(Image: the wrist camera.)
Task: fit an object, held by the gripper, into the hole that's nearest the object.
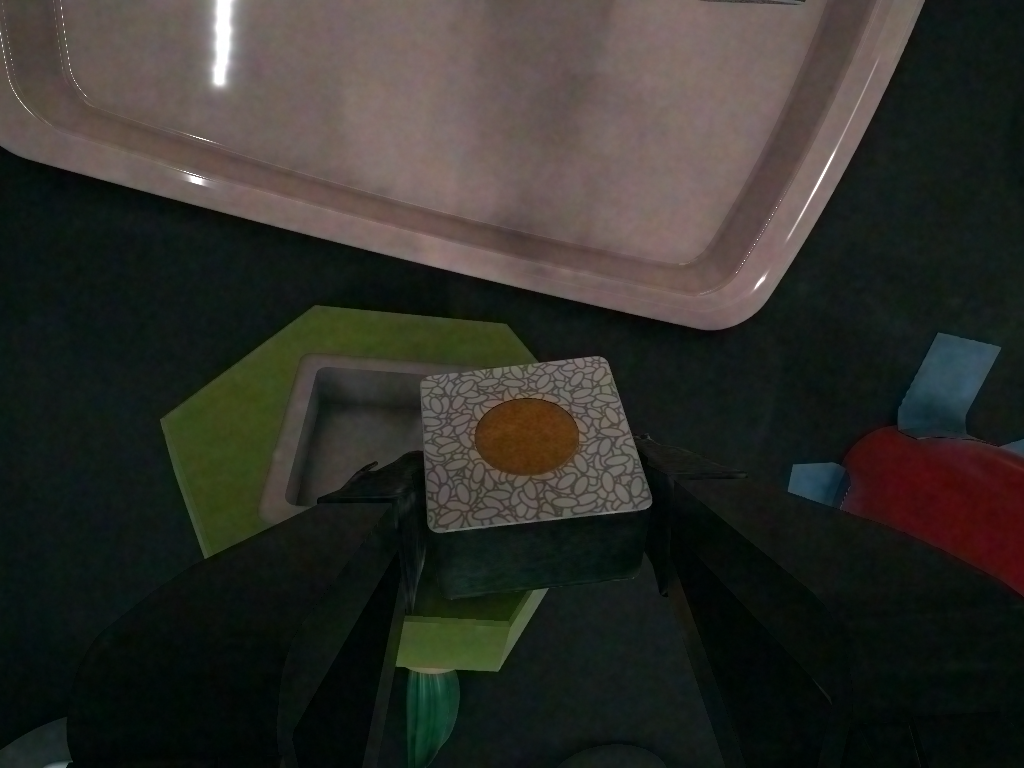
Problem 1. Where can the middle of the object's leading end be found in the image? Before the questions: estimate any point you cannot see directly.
(527,506)
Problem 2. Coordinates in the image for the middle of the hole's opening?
(395,436)
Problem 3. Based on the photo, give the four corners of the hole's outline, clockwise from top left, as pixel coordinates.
(318,364), (488,380), (486,520), (282,506)
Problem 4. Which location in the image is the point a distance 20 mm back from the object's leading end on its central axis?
(526,438)
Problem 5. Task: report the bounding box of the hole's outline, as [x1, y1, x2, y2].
[282, 364, 488, 520]
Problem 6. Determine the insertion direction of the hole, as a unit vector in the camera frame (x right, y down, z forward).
[-0.14, 0.71, 0.69]
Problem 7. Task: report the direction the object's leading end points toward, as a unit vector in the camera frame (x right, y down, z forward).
[0.03, 0.72, 0.70]
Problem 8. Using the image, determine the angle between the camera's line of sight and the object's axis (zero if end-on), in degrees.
37°
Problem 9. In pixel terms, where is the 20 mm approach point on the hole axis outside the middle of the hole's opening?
(398,371)
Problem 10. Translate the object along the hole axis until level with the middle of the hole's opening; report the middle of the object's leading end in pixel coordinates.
(521,530)
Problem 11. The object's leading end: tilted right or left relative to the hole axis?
Right
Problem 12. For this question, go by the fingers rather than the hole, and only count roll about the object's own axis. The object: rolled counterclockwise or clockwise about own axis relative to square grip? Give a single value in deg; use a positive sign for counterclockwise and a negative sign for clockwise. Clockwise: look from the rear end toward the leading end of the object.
5
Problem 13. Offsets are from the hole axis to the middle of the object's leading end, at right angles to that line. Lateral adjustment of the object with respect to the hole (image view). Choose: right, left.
Left
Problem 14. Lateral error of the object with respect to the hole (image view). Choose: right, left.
Right
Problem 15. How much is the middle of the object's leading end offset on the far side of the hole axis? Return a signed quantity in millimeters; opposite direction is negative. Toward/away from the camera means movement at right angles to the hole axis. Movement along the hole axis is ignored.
-20.7
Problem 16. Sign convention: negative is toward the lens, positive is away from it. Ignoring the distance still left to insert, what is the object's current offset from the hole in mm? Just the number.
-20.7
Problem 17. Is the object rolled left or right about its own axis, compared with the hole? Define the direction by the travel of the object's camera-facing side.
Right
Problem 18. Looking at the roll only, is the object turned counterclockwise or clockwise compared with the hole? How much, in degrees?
Counterclockwise, 7°
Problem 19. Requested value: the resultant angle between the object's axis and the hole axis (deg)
10°
